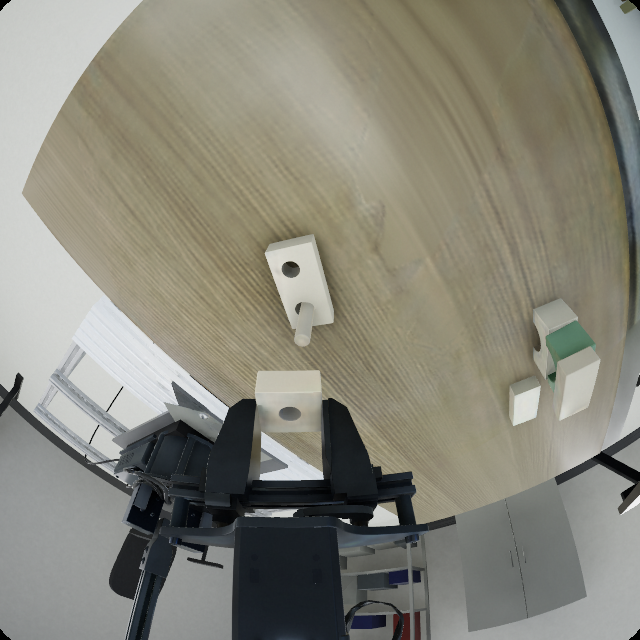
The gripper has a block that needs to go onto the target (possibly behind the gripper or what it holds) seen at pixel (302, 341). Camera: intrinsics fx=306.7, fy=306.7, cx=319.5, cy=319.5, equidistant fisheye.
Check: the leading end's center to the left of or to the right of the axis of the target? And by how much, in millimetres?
Left, 2 mm
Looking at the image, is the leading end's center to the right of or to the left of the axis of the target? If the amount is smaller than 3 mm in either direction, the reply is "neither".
neither
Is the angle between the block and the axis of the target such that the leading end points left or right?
Left
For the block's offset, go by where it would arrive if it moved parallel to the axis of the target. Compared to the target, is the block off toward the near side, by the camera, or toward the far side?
Toward the far side, 6 mm.
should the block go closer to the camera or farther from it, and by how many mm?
closer to the camera, 6 mm
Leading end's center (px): (290, 391)
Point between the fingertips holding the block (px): (290, 411)
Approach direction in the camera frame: [0.06, -0.58, 0.81]
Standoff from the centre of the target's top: 33 mm
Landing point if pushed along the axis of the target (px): (297, 348)
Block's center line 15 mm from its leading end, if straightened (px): (286, 415)
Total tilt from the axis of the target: 7.8 deg
